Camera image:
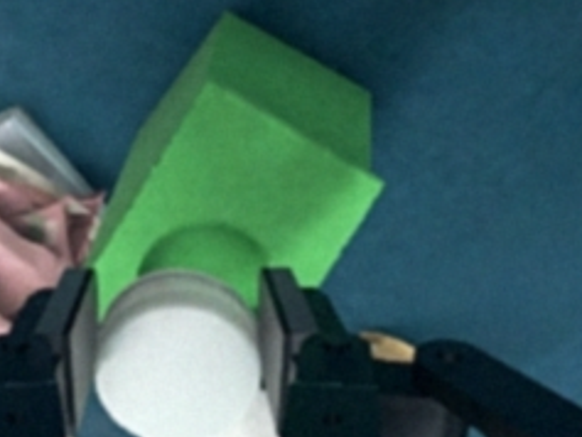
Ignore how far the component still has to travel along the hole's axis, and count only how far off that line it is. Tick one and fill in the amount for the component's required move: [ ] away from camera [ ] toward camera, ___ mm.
Toward camera, 1.5 mm

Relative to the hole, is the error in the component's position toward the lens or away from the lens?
Away from the lens

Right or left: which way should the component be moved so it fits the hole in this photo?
right

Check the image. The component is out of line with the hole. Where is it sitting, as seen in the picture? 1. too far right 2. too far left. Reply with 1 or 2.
2
